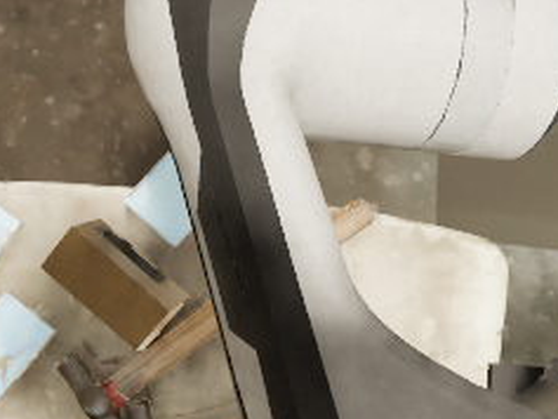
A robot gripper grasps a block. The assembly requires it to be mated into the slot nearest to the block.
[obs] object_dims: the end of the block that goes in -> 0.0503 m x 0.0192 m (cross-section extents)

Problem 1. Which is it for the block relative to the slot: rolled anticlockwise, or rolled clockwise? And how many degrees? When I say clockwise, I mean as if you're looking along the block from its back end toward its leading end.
1° anticlockwise

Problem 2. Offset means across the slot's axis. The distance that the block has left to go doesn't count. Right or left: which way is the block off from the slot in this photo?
It's off to the left.

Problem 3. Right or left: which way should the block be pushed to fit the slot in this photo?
It should be pushed to the right.

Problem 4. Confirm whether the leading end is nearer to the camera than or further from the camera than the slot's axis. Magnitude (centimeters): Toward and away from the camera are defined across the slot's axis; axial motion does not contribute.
Hard to tell from this view: somewhere between 3.6 cm nearer and 0.9 cm nearer. A closer look or another angle would help.

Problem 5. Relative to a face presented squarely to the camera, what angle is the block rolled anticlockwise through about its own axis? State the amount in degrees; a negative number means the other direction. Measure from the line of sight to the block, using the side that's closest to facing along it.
-7

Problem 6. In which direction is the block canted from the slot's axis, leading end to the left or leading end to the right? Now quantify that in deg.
3° left
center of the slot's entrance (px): (130, 253)
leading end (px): (151, 222)
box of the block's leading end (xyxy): [122, 198, 179, 248]
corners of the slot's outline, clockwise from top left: (99, 231), (108, 228), (161, 274), (153, 279)
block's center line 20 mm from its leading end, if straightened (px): (168, 202)
